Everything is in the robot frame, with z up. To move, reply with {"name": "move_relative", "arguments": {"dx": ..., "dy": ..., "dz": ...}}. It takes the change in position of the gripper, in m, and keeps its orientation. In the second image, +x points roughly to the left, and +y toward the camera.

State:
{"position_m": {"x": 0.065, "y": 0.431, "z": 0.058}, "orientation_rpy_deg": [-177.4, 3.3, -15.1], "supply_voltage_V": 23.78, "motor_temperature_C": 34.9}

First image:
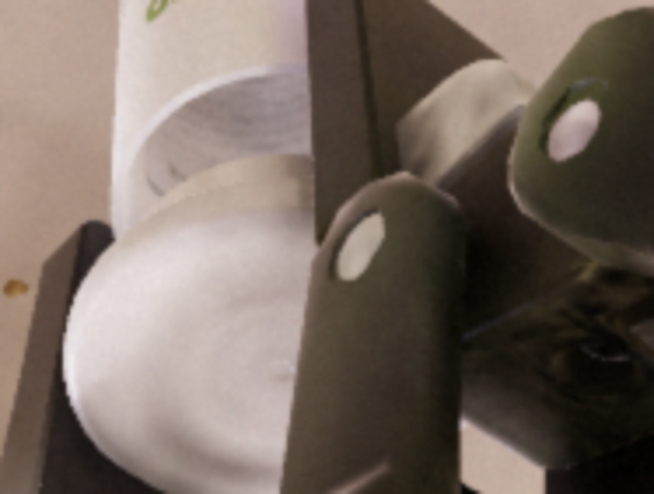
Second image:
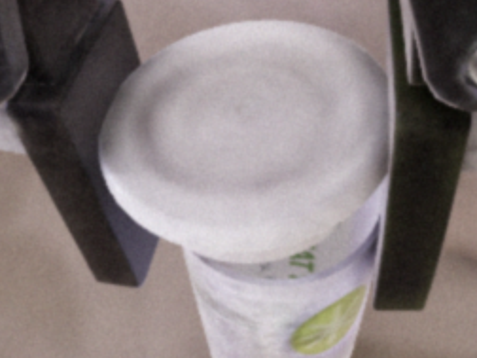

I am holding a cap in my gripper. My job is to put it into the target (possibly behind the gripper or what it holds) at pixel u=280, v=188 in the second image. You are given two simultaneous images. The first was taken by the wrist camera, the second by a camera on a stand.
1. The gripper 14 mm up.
{"name": "move_relative", "arguments": {"dx": 0.000, "dy": 0.000, "dz": 0.014}}
